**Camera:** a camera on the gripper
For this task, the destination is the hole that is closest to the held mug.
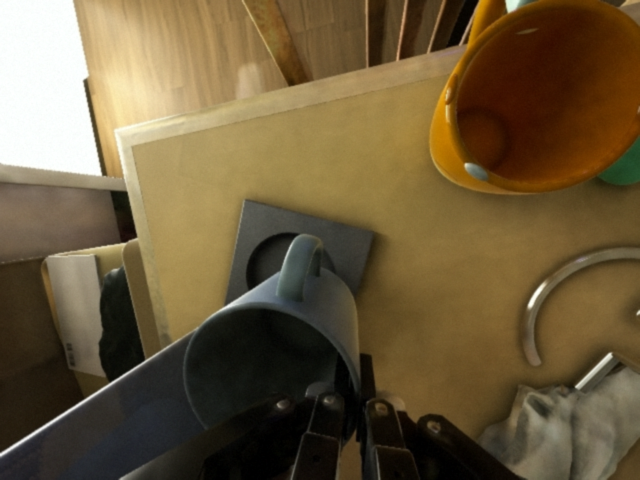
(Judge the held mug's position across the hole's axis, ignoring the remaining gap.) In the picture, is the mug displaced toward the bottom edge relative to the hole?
Yes

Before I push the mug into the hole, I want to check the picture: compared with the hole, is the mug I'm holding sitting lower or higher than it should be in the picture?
lower

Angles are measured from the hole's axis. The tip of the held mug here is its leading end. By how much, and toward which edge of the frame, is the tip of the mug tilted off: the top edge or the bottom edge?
2.8° toward the top edge

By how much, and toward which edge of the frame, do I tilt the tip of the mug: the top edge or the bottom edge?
2.8° toward the bottom edge

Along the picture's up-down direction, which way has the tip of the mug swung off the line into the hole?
Upward

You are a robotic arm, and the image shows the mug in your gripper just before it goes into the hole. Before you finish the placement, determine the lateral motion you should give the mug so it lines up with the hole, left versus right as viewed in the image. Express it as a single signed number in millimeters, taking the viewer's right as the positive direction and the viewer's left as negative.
-22.5 mm

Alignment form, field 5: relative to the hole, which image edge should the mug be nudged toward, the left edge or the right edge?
Left edge

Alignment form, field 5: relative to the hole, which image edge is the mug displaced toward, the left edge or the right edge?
Right edge
